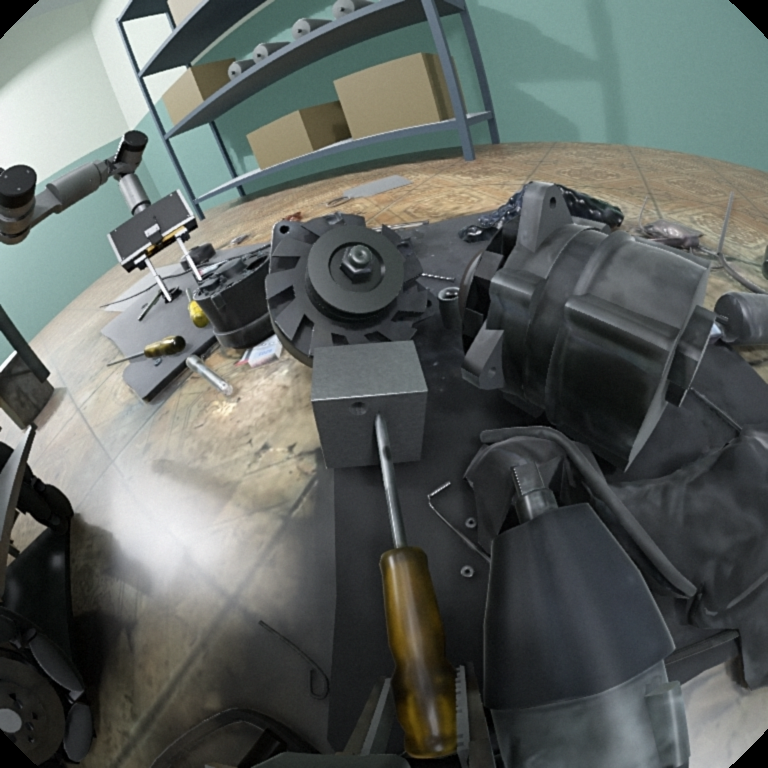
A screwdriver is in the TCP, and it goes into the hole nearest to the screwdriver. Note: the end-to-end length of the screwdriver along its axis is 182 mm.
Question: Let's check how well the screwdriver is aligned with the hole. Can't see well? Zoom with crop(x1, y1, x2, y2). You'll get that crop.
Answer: crop(340, 390, 440, 490)
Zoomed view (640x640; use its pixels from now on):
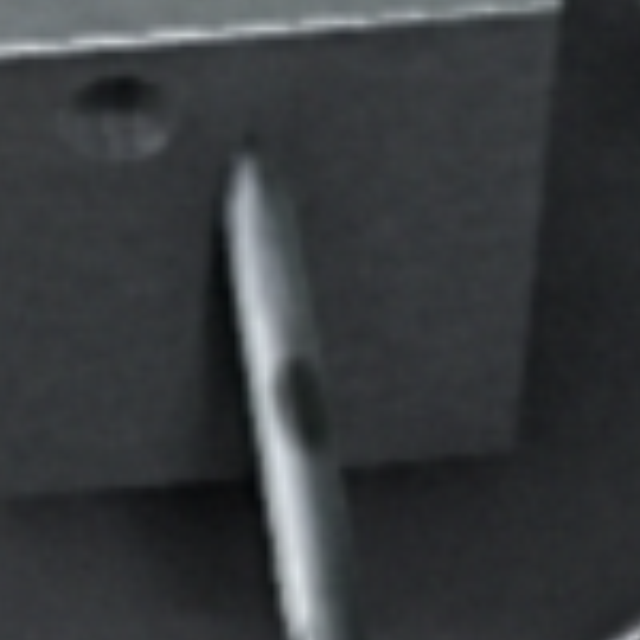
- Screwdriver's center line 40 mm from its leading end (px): (307, 504)
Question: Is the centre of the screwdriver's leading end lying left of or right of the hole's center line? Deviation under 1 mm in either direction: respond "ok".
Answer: Right
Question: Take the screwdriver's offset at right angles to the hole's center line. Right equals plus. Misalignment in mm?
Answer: 12 mm
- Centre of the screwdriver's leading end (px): (246, 138)
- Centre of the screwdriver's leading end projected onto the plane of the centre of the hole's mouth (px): (244, 122)
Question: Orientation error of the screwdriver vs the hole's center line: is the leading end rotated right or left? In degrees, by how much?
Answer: Left, 1 deg
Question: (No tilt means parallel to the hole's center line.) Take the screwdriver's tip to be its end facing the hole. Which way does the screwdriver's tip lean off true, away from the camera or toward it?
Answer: Toward
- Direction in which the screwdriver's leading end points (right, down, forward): [-0.13, -0.70, 0.70]
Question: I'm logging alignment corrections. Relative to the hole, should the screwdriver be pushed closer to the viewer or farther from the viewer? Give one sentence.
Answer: It should be pushed closer to the viewer.
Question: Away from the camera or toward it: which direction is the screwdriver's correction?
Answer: Toward the camera.
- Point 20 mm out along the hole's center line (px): (132, 283)
